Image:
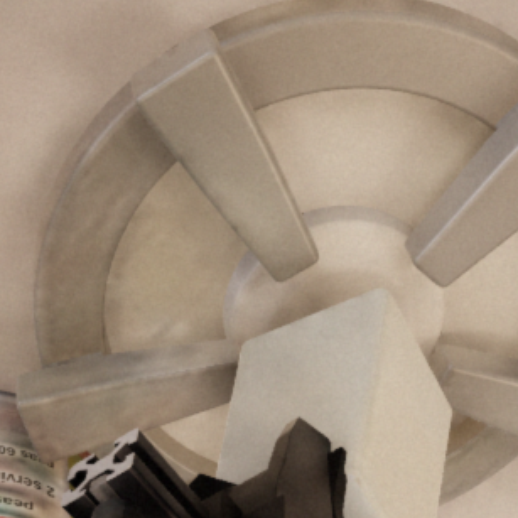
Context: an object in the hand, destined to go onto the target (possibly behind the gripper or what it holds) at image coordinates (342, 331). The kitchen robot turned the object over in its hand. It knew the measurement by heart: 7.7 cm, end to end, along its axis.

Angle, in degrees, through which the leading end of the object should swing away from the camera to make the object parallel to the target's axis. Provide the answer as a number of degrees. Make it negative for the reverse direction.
-6
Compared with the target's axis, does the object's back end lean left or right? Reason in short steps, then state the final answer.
Leading end at (347, 379)
20 mm back along its center line: (337, 437)
If it were straight, that would be at (368, 438)
The difference has a component of 28.6 px left
At about 5.21 px/mm, that's 28.6 / 5.21 = 5.5 mm
Its back end leans asin(5.5 / 20) = 16° that way, so its leading end points right
Answer: left
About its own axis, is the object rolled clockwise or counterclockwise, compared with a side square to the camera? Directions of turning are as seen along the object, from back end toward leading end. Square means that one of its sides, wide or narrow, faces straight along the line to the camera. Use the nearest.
counterclockwise
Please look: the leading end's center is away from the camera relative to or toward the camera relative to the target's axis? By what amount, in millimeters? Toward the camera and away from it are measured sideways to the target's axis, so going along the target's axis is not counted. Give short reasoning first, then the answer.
Leading end at (347, 379), target at (342, 331)
Gap along the axis ≈ 18.7 mm
Pushed straight on, it lands at (330, 330)
Its miss has a component of 5.2 px toward the camera
Scale that way ≈ 3.84 px/mm
Offset = 5.2 / 3.84 = 1.4 mm
Answer: 1.4 mm toward
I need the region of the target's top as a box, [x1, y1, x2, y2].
[261, 258, 420, 399]
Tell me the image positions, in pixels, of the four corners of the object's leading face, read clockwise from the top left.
(237, 343), (386, 283), (455, 415), (313, 464)
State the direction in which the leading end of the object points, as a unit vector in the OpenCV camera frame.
[0.14, -0.65, 0.75]
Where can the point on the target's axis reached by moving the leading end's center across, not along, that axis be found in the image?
(359, 380)
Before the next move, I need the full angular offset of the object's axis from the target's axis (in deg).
17
